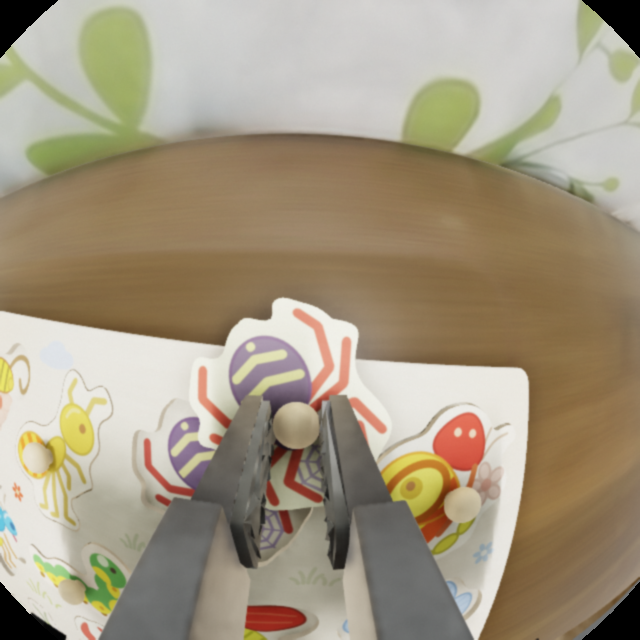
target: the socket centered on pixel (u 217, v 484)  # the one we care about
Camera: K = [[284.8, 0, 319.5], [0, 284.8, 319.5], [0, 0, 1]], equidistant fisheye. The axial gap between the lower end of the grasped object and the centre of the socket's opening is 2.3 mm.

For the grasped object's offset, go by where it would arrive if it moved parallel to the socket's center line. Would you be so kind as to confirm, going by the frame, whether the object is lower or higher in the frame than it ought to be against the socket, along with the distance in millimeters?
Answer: Higher, 26.4 mm
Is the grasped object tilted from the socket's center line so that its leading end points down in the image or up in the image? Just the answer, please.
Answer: Up
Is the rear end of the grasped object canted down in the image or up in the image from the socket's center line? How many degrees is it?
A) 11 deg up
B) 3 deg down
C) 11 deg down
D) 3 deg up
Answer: B
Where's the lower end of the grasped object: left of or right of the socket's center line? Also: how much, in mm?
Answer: Right, 23.7 mm
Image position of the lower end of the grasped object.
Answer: (291, 407)
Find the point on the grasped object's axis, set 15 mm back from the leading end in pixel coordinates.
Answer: (288, 413)
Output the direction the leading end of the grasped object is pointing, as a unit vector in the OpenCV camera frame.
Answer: [-0.05, 0.21, 0.98]
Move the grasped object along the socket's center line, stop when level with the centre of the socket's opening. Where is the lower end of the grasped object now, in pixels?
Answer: (291, 407)
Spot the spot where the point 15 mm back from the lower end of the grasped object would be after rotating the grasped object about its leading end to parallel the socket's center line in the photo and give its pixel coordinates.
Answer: (290, 409)
